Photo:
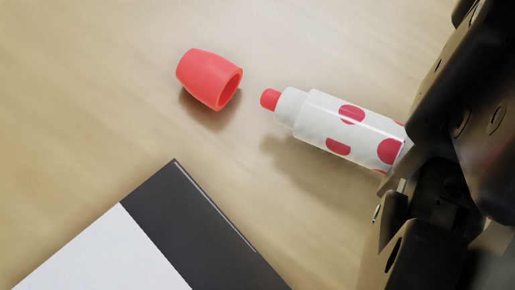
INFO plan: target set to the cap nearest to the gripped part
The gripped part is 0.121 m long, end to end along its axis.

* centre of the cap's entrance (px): (229, 89)
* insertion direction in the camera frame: [-0.83, -0.53, 0.17]
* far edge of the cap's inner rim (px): (233, 92)
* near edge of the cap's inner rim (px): (224, 87)
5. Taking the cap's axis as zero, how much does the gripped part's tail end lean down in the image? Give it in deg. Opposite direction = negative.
-9
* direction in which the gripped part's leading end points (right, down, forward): [-0.88, -0.38, 0.27]
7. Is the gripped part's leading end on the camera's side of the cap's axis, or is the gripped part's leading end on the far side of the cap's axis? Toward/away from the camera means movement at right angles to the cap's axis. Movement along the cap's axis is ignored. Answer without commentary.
camera's side
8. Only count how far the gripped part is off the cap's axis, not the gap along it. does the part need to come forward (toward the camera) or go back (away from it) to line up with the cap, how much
back, 7.5 mm
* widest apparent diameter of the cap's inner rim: 38 px
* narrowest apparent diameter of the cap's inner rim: 10 px
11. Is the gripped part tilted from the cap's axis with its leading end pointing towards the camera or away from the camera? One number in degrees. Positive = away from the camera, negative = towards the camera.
+6
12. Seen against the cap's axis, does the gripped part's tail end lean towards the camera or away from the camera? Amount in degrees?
6° towards
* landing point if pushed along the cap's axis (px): (230, 76)
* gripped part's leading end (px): (262, 96)
